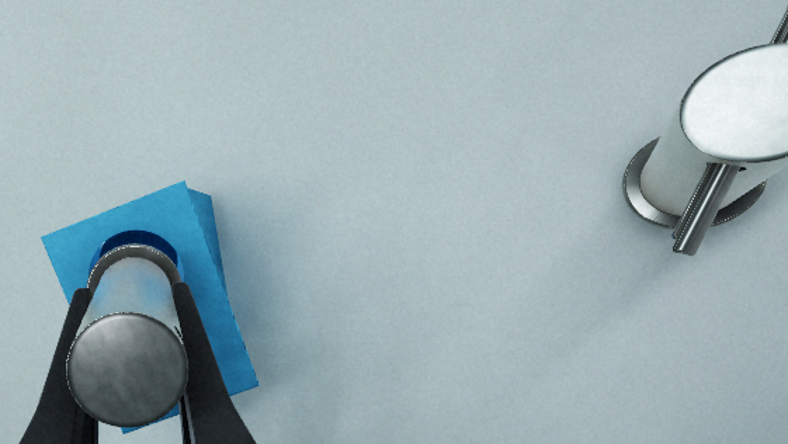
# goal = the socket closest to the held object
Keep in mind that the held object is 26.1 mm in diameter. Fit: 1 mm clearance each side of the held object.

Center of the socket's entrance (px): (136, 277)
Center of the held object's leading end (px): (134, 291)
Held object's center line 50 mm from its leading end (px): (129, 344)
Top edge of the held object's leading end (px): (134, 243)
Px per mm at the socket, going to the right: 3.4
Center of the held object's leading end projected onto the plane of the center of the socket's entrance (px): (135, 284)
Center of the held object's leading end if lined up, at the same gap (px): (135, 284)

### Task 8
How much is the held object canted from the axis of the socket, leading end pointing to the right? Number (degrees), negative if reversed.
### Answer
0

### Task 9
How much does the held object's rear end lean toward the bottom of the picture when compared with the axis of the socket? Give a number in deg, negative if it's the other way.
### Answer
1

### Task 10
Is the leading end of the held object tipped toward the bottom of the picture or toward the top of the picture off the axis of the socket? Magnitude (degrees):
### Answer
Up, 1 degree

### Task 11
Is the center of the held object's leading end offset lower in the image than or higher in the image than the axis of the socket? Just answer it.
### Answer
Lower

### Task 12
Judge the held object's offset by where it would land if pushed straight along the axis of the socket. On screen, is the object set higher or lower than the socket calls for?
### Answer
lower

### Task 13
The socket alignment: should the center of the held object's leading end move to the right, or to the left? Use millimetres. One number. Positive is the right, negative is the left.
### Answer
0.1
